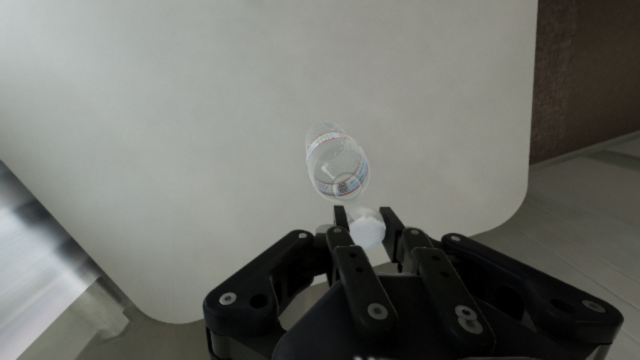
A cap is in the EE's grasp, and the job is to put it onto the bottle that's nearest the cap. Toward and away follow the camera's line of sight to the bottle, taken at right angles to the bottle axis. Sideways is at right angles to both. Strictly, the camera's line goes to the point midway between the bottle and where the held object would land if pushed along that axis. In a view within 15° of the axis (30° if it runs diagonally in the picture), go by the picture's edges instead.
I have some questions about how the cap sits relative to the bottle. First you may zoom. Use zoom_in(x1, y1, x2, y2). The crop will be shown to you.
zoom_in(310, 140, 410, 240)
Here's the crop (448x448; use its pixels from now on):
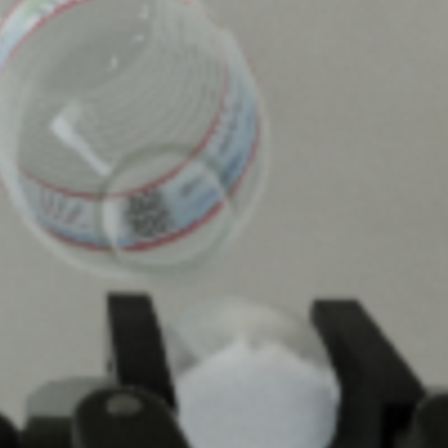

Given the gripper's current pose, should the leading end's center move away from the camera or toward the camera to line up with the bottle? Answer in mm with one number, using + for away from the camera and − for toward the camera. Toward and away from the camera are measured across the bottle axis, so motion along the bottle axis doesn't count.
-8.0

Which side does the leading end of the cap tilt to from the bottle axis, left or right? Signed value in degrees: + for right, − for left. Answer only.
+4.7
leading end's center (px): (234, 373)
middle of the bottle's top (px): (175, 235)
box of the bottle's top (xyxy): [114, 178, 236, 289]
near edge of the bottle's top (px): (152, 183)
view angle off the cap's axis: 35.4°
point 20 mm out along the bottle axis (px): (200, 287)
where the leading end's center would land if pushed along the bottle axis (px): (187, 271)
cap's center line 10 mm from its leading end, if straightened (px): (251, 411)
